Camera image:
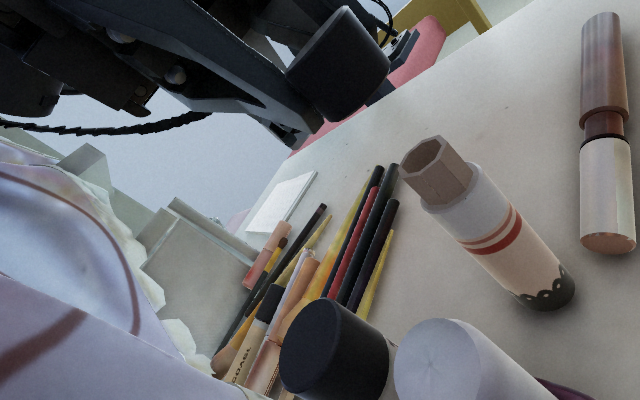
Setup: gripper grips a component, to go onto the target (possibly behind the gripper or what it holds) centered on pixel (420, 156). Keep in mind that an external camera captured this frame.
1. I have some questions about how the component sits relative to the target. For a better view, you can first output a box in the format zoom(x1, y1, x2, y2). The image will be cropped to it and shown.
zoom(270, 0, 480, 210)
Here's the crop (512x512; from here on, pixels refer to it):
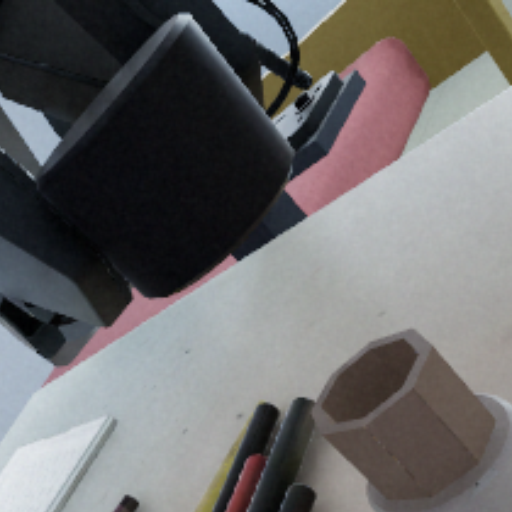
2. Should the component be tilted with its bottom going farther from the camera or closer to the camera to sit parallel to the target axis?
closer
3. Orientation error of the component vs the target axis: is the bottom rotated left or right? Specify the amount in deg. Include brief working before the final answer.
Bottom at [216, 227]
10 mm back along its center line: [148, 150]
If it were straight, that would be at [145, 152]
The difference has a component of 3.2 px right
At about 11.19 px/mm, that's 3.2 / 11.19 = 0.3 mm
Its top leans asin(0.3 / 10) = 2° that way, so its bottom points left
Answer: 2° left
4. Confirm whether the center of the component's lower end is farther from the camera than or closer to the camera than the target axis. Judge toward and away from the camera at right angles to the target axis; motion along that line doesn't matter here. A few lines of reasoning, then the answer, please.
Bottom at [216, 227], target at [366, 381]
Gap along the axis ≈ 23.7 mm
Pushed straight on, it lands at [359, 380]
Its miss has a component of 6.0 px farther from the camera
Scale that way ≈ 4.27 px/mm
Offset = 6.0 / 4.27 = 1.4 mm
Answer: farther
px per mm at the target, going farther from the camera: 4.3
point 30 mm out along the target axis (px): [177, 178]
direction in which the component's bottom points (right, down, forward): [0.70, 0.57, 0.42]
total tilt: 5°
